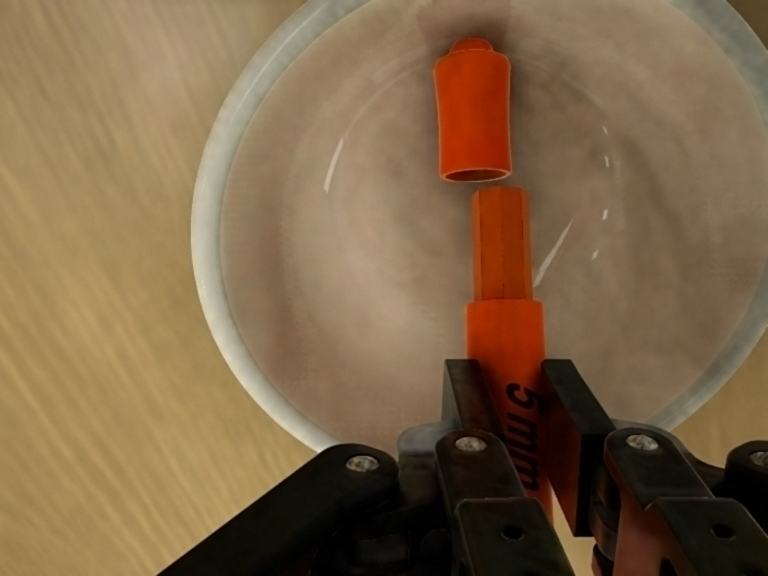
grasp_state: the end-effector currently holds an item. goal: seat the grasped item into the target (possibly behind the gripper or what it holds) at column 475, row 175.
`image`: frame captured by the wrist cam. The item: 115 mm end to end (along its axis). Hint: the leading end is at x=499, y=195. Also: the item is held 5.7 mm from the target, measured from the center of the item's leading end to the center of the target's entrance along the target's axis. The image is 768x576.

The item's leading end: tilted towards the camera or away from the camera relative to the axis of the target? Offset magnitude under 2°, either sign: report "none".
Away

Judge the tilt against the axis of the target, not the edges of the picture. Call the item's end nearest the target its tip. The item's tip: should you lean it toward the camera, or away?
toward

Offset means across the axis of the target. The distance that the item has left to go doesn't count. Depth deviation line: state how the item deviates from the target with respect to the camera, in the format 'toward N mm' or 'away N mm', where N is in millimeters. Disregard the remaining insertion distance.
toward 3 mm

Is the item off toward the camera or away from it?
toward

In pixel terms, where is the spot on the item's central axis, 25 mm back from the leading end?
x=503, y=297

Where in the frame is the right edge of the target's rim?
x=506, y=173

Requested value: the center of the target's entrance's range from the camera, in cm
18.7 cm

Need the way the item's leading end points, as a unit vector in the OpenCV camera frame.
[0.00, -0.98, 0.22]

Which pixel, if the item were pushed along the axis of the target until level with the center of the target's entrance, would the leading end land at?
x=498, y=171

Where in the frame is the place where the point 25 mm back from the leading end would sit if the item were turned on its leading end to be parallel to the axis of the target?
x=503, y=299
